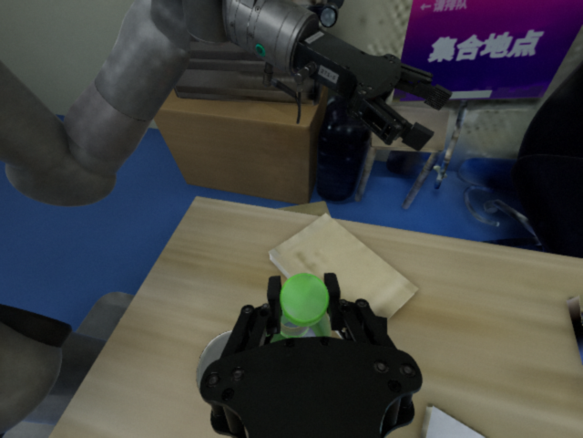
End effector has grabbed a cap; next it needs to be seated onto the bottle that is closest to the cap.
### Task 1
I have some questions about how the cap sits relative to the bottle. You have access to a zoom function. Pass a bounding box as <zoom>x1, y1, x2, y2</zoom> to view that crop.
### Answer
<zoom>250, 250, 370, 370</zoom>
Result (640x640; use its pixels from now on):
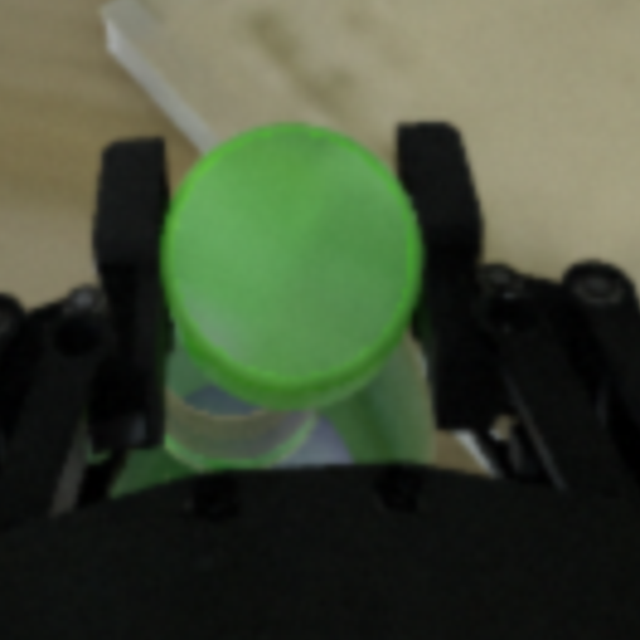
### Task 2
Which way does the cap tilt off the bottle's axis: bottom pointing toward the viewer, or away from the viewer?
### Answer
Away
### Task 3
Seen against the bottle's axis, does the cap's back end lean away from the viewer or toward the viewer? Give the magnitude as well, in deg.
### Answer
8° toward
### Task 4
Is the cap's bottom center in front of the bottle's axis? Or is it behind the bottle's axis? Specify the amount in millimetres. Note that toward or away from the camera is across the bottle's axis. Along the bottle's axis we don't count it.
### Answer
1.9 mm behind
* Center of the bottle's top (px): (230, 326)
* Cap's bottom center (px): (289, 277)
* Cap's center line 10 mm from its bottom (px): (288, 261)
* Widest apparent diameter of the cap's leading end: 256 px
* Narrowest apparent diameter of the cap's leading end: 244 px
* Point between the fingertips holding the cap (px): (284, 205)
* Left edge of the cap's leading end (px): (166, 286)
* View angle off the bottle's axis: 17°
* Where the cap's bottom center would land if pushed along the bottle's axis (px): (289, 307)
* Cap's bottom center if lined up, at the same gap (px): (226, 297)
